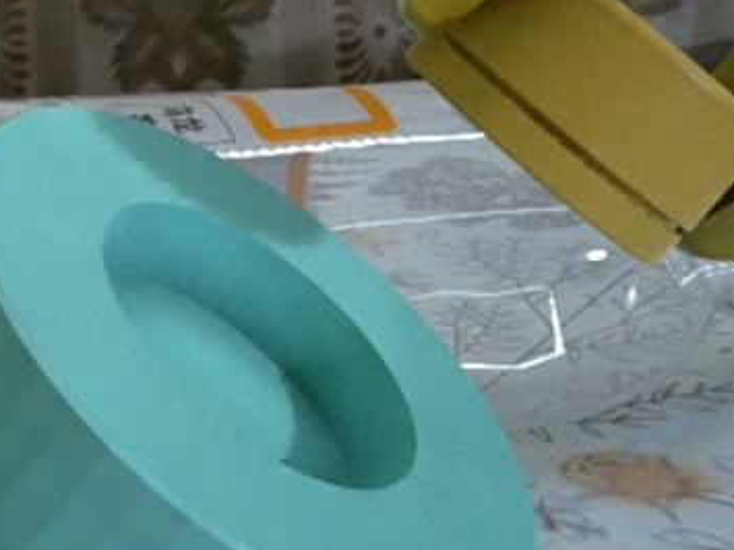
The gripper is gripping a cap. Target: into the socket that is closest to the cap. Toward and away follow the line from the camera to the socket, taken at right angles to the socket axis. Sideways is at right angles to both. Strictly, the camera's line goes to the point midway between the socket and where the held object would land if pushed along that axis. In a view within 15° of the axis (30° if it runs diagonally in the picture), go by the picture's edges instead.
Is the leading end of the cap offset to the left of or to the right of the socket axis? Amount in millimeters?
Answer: Right, 7.5 mm

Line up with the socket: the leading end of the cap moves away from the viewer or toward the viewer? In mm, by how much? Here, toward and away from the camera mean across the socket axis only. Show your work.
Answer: Leading end at (526, 158), socket at (261, 338)
Gap along the axis ≈ 25.9 mm
Pushed straight in, it lands at (358, 348)
Its miss has a component of 56.8 px away from the viewer
Scale that way ≈ 4.42 px/mm
Offset = 56.8 / 4.42 = 12.9 mm
So: Toward, 12.9 mm

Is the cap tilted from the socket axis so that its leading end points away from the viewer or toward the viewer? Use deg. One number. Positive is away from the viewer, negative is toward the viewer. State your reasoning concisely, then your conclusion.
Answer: If it were straight, the cap would be seen about 73° from end-on
It's seen about 86° from end-on
Its rear end leans 86 - 73 = 13° away from the viewer, so its leading end points toward the viewer
So: -13

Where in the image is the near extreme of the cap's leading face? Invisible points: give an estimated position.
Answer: (522, 169)

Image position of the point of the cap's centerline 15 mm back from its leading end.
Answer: (635, 36)

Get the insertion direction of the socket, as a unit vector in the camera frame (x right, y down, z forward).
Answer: [-0.54, 0.75, 0.38]

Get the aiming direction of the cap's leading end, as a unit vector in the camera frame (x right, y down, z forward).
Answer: [-0.63, 0.76, 0.16]
